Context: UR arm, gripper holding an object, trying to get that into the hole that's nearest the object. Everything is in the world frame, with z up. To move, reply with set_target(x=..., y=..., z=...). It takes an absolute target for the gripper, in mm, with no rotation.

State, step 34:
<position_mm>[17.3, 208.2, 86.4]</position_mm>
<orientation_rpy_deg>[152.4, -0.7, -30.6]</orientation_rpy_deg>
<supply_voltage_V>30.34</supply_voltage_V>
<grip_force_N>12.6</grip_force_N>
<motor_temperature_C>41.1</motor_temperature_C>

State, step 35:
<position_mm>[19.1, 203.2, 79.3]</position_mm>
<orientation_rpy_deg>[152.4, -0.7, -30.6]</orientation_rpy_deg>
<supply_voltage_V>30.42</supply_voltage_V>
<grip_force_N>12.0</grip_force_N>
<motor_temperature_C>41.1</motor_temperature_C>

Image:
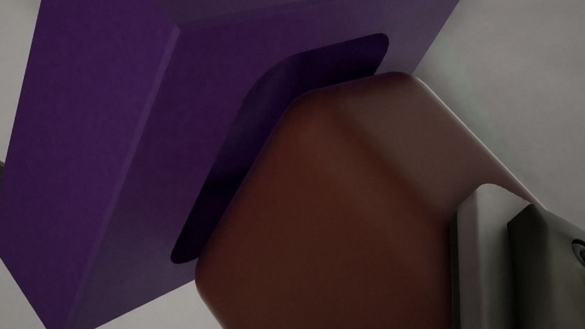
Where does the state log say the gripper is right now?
[19.1, 203.2, 79.3]

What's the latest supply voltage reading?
30.42 V

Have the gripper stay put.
set_target(x=19.1, y=203.2, z=79.3)
